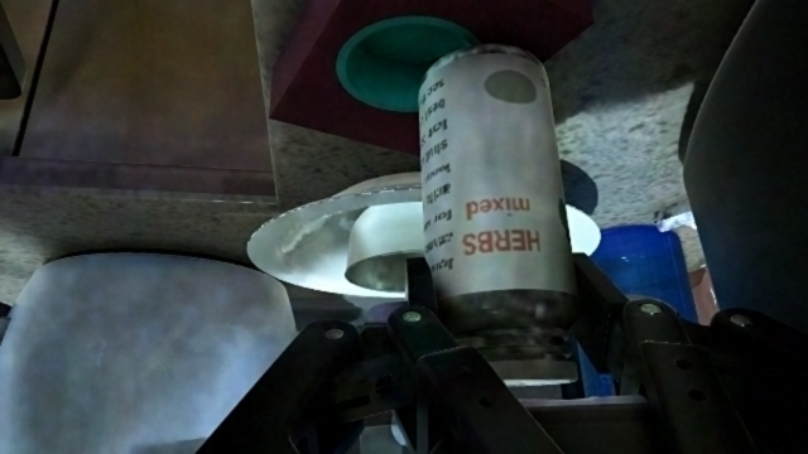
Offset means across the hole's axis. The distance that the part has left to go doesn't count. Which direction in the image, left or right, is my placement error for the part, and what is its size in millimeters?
Right, 25 mm
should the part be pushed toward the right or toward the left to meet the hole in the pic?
toward the left
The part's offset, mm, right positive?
25 mm
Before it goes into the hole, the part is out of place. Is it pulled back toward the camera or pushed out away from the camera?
Pushed out
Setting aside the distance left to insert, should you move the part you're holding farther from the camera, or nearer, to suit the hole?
Nearer
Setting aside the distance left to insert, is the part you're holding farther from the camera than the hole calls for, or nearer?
Farther
